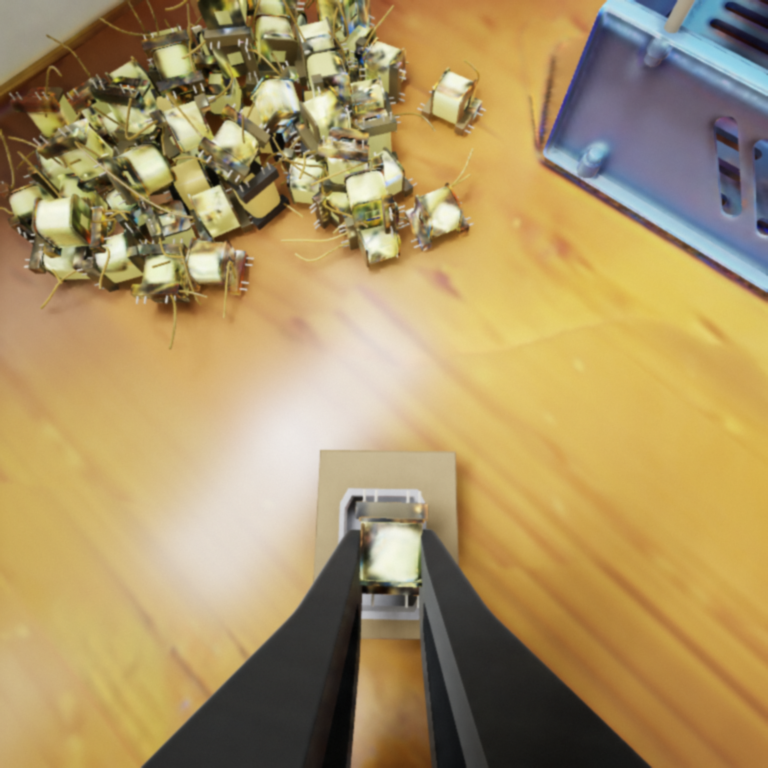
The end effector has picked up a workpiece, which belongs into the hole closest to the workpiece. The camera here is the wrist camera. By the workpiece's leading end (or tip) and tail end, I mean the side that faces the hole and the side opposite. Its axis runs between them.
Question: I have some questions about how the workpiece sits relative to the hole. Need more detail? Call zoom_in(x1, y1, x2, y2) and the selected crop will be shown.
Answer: zoom_in(270, 470, 510, 710)
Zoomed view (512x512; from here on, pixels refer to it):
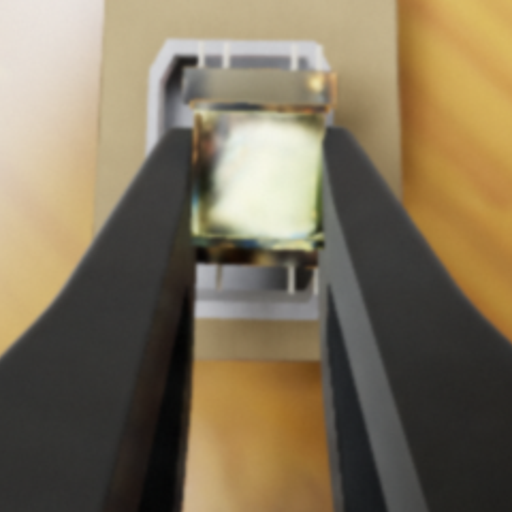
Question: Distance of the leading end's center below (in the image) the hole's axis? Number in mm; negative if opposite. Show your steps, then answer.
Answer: Leading end at [258, 162], hole at [239, 174]
Gap along the axis ≈ 22.7 mm
Pushed straight in, it lands at [259, 151]
Its miss has a component of 23.3 px toward the top of the picture
Scale that way ≈ 8.0 px/mm
Offset = 23.3 / 8.0 = 2.9 mm
=> -2.9
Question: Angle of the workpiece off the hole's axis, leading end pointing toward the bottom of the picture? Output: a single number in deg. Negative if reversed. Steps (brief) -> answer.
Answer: Leading end at [258, 162]
10 mm back along its center line: [258, 170]
If it were straight, that would be at [257, 168]
The difference has a component of 2.1 px toward the bottom of the picture
At about 10.49 px/mm, that's 2.1 / 10.49 = 0.2 mm
Its tail end leans asin(0.2 / 10) = 1° that way, so its leading end points toward the top of the picture
=> -1
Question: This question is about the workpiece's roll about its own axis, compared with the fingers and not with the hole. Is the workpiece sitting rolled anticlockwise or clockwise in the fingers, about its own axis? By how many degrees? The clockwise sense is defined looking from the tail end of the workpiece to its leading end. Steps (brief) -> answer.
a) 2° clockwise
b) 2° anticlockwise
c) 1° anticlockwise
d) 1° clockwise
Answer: Across its leading end, its midline runs from [181, 159] to [334, 164]
Square in the fingers, that would run from [181, 161] to [334, 162]
So it's rolled about 2° clockwise
=> a
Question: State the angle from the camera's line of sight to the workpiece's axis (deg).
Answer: 5°
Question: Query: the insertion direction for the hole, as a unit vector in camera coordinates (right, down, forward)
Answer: [0.02, 0.27, 0.96]
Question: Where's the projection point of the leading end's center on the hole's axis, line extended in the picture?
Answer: [234, 190]
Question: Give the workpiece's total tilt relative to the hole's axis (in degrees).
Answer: 1°
